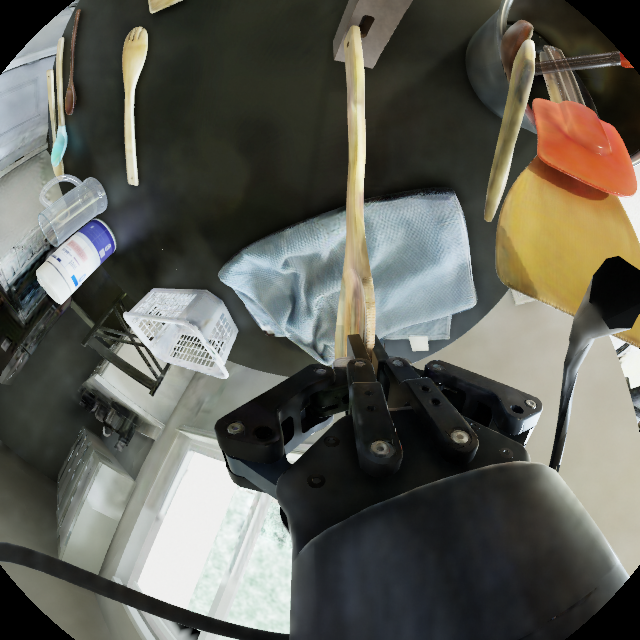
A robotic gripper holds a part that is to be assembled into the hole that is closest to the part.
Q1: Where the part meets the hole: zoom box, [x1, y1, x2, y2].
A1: [290, 0, 400, 110]
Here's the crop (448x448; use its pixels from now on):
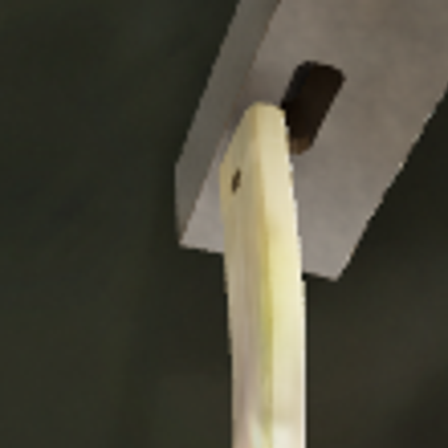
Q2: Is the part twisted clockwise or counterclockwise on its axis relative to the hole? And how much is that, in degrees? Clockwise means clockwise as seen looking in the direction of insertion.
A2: 0°
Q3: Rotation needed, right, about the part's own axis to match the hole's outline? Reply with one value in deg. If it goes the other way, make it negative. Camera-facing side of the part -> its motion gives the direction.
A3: 0
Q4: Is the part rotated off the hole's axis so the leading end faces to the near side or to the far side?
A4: near side
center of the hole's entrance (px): (303, 109)
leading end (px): (250, 136)
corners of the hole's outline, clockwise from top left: (301, 57), (348, 70), (305, 158), (260, 147)
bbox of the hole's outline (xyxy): [260, 57, 348, 158]
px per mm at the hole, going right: 4.8
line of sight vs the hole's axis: 30°
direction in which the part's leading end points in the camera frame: [0.02, -0.99, -0.16]
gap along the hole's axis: 9.1 mm
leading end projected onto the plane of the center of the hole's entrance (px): (248, 117)
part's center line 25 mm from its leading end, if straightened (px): (258, 193)
